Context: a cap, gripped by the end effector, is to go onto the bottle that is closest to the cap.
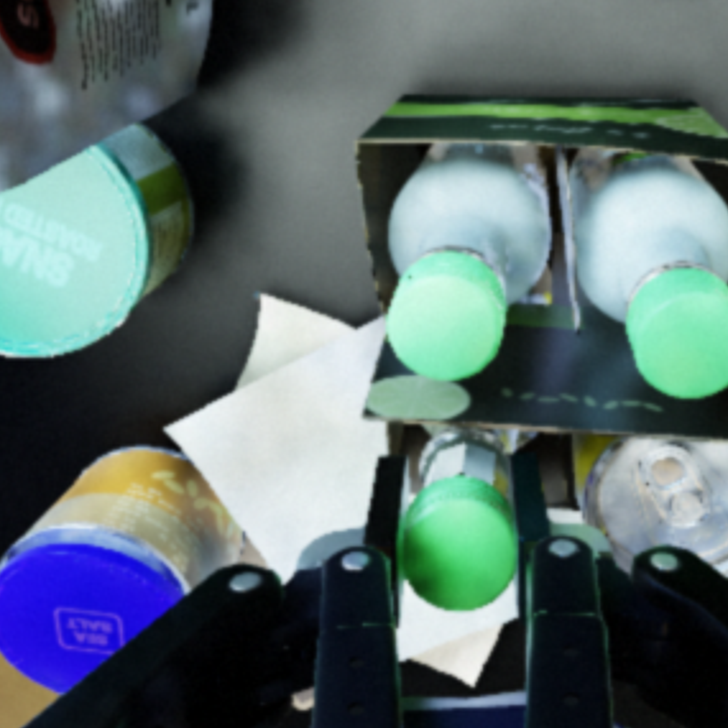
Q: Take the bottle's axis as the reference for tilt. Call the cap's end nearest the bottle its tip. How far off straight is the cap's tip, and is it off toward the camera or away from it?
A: 17°, away from the camera
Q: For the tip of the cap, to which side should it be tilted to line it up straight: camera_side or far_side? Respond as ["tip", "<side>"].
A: ["tip", "camera_side"]
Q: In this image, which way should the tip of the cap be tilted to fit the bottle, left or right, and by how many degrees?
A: Right, 4 degrees
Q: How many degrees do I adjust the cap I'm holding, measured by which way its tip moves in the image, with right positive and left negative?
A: 4°
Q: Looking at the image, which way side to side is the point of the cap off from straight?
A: Left
